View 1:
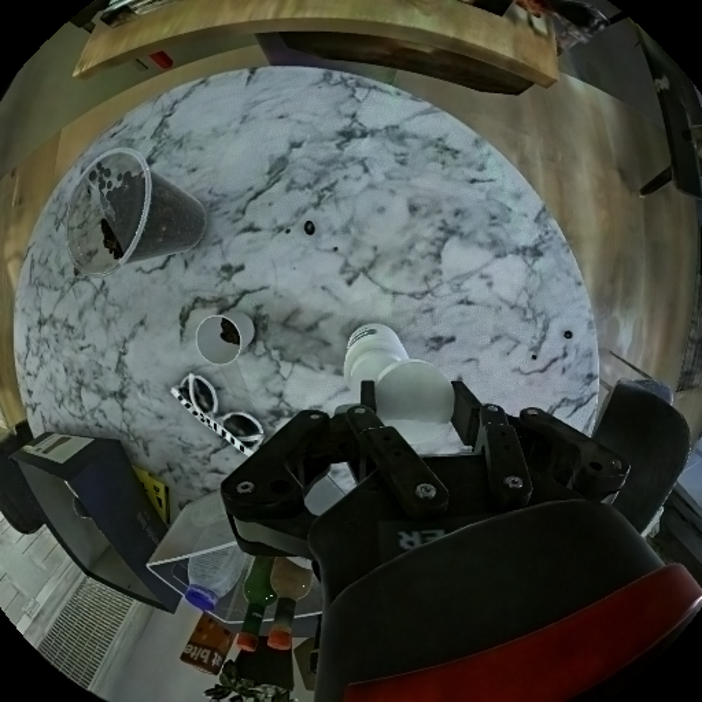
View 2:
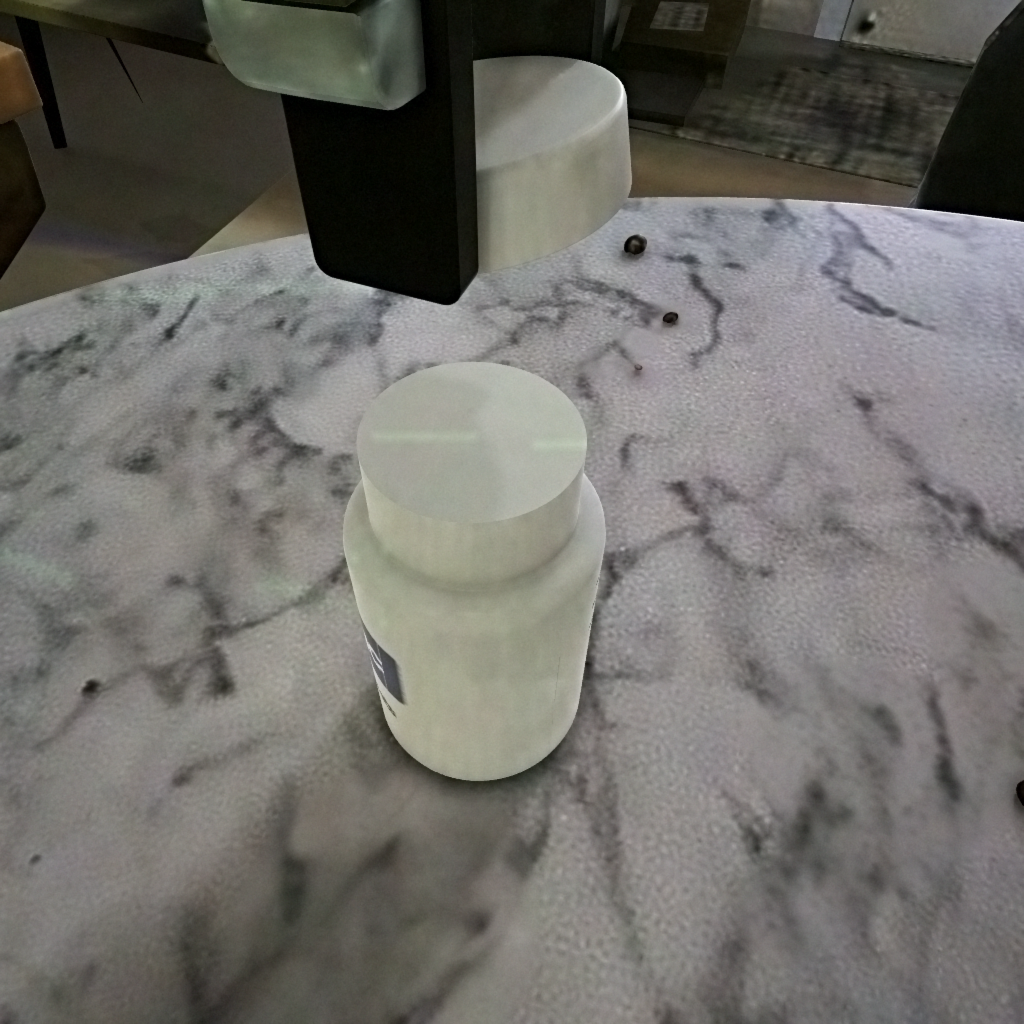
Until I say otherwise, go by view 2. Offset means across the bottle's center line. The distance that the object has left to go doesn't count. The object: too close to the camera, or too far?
Too far
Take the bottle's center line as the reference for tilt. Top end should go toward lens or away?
toward
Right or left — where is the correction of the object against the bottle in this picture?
Left
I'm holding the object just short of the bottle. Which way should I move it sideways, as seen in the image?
Left.
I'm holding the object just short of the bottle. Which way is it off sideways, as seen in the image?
Right.
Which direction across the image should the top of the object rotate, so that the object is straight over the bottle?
Right
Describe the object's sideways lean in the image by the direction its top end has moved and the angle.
Left, 9.3°
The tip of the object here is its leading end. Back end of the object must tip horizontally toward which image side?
Right
